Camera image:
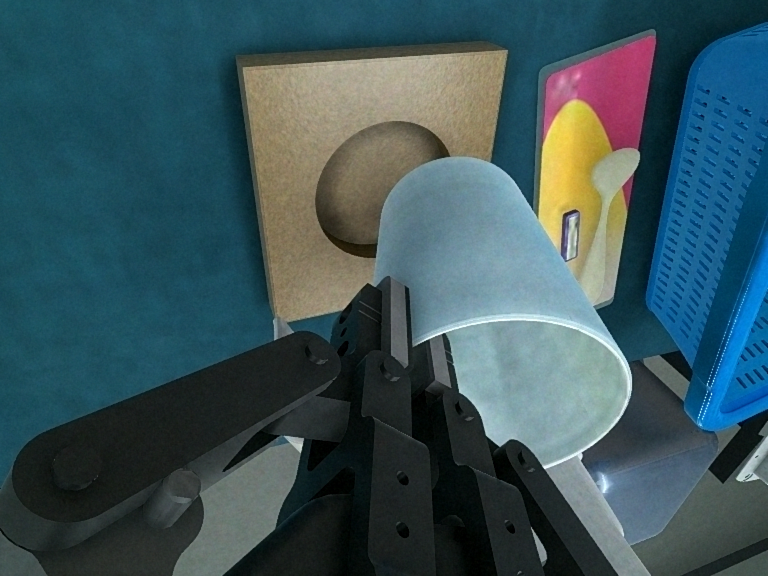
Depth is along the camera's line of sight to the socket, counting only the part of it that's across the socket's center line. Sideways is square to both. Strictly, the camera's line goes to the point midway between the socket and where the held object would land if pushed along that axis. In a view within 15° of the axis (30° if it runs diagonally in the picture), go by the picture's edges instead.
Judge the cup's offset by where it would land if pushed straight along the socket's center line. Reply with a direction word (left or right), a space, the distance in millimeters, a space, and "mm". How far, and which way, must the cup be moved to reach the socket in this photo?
left 14 mm
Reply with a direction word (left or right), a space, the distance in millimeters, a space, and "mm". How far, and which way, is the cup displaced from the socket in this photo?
right 14 mm
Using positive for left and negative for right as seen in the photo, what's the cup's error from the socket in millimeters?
-14 mm
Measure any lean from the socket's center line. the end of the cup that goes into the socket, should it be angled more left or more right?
left
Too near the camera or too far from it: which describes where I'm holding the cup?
Too far from it.
